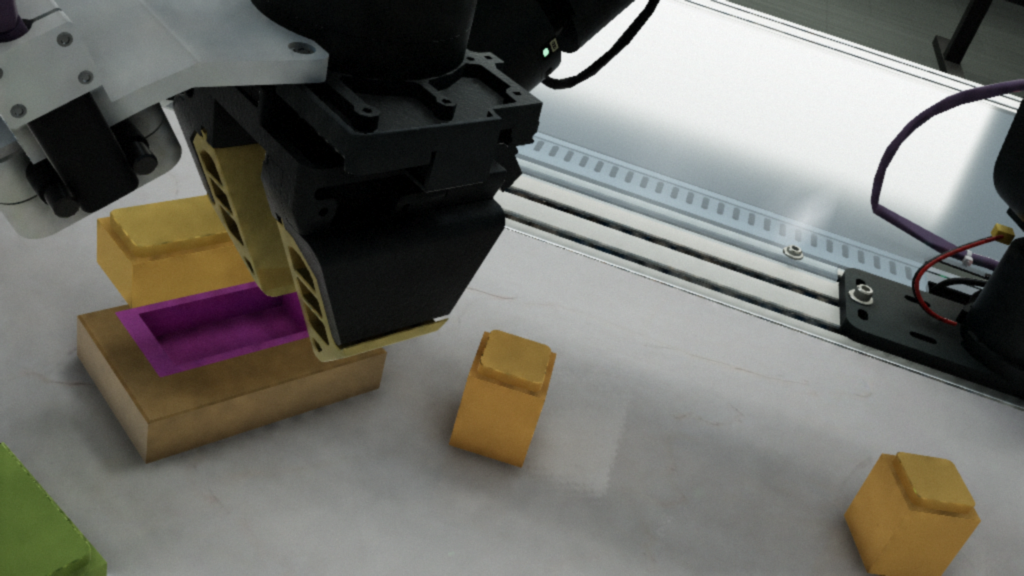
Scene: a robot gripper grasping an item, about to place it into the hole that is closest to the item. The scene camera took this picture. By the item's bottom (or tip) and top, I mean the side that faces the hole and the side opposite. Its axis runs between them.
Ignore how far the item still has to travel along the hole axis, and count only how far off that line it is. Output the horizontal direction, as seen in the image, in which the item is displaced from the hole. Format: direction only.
left

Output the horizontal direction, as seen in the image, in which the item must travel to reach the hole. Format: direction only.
right

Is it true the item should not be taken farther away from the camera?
No

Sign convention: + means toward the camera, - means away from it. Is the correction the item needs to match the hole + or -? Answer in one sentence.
The correction is -.
